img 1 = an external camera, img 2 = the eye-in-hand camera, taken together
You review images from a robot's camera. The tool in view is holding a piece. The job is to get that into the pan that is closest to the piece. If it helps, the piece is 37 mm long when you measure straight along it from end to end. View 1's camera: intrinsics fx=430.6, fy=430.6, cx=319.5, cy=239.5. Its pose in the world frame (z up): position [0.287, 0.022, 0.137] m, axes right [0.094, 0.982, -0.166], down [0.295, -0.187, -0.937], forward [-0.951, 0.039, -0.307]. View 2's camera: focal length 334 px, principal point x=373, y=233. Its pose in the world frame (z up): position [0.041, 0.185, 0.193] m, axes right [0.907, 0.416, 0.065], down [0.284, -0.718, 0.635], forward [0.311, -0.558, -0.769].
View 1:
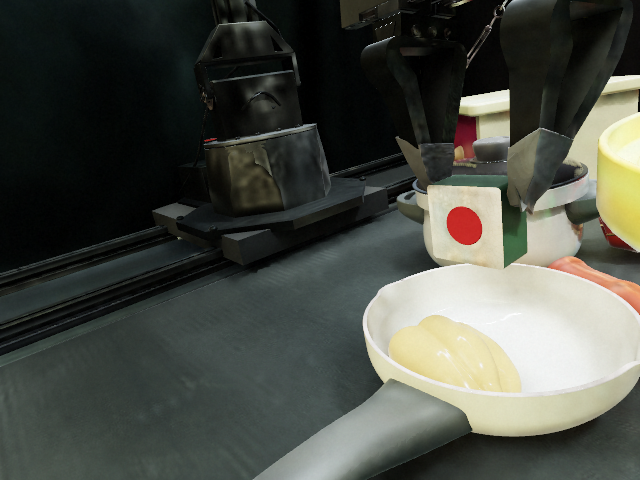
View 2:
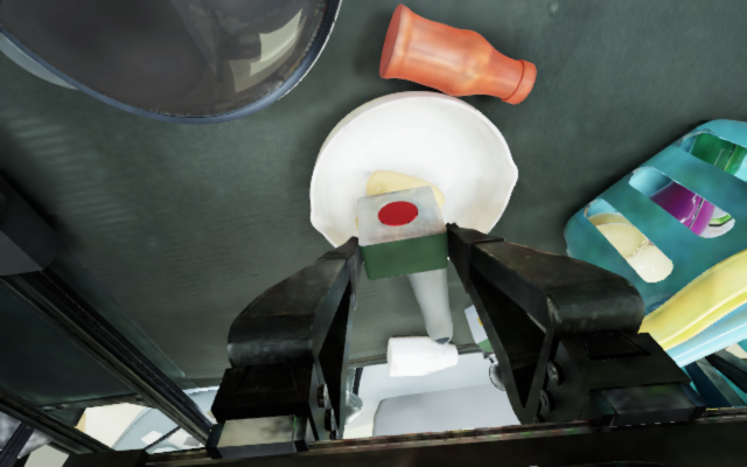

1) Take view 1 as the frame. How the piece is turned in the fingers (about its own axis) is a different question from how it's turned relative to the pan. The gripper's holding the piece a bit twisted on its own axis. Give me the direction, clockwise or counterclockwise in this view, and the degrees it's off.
Counterclockwise, 4°
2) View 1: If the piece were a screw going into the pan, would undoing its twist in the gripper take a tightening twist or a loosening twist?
It would take a tightening twist of 4 degrees.
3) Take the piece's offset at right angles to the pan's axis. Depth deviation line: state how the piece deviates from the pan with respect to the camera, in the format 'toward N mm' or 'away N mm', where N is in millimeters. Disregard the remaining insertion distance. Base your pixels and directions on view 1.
away 15.3 mm
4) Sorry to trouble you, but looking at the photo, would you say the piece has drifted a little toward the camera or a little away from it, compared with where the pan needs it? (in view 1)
away
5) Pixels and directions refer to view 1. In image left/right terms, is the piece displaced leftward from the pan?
Yes
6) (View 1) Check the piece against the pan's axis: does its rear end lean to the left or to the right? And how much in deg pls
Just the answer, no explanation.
0°
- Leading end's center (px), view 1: x=478, y=256
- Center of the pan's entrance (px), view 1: x=488, y=313
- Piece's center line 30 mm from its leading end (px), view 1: x=475, y=195
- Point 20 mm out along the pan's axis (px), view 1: x=486, y=273
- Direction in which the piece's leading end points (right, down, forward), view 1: [0.17, 0.94, 0.30]
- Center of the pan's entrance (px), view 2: x=411, y=198
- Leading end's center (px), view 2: x=396, y=208
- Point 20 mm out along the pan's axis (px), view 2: x=417, y=219
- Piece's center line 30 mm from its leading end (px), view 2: x=403, y=247
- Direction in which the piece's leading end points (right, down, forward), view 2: [-0.06, -0.63, 0.77]
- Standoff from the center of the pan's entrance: 22.5 mm
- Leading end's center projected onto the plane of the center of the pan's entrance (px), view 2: x=391, y=185
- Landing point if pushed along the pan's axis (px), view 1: x=481, y=298
